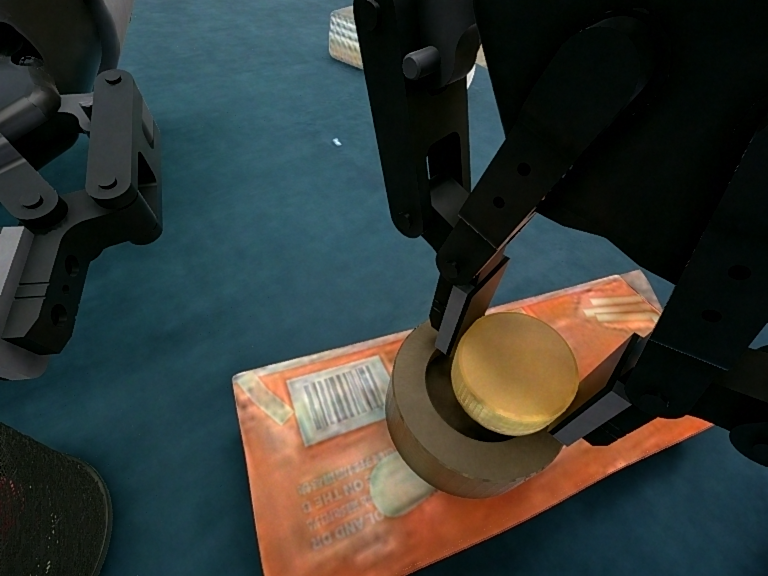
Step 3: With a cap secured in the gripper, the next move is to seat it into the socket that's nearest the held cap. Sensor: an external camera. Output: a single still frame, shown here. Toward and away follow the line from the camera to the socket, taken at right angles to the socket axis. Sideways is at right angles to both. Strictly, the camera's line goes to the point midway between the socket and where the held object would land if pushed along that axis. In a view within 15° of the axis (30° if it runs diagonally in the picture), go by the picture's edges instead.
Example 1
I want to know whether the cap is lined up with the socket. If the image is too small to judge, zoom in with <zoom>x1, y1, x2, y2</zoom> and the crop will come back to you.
<zoom>360, 250, 630, 520</zoom>
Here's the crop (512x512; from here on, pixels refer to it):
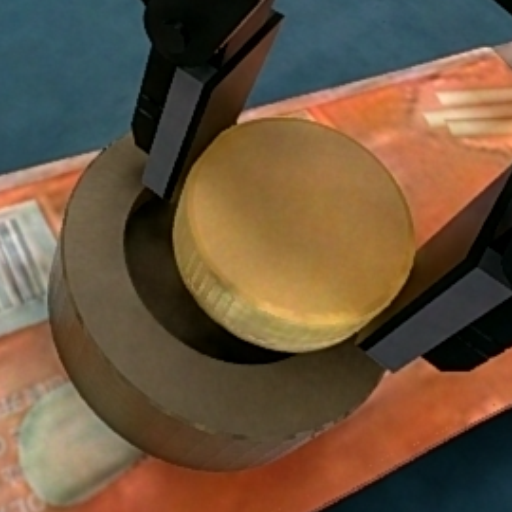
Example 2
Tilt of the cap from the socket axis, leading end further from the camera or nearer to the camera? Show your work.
If it were straight, the cap would be seen about 34° from end-on
It's seen about 25° from end-on
Its back end leans 34 - 25 = 9° nearer to the camera, so its leading end points further from the camera
Answer: Further
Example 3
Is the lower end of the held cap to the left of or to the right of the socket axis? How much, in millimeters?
5.9 mm right
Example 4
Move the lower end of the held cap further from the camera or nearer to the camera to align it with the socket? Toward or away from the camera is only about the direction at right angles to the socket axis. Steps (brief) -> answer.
Leading end at (276, 245), socket at (229, 254)
Gap along the axis ≈ 3.2 mm
Pushed straight in, it lands at (270, 252)
Its miss has a component of 26.3 px further from the camera
Scale that way ≈ 4.28 px/mm
Offset = 26.3 / 4.28 = 6.1 mm
Answer: Nearer
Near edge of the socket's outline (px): (169, 333)
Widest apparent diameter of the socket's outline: 228 px
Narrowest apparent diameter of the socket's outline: 183 px
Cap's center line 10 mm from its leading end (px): (289, 225)
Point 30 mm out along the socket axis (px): (283, 174)
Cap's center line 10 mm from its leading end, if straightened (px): (295, 220)
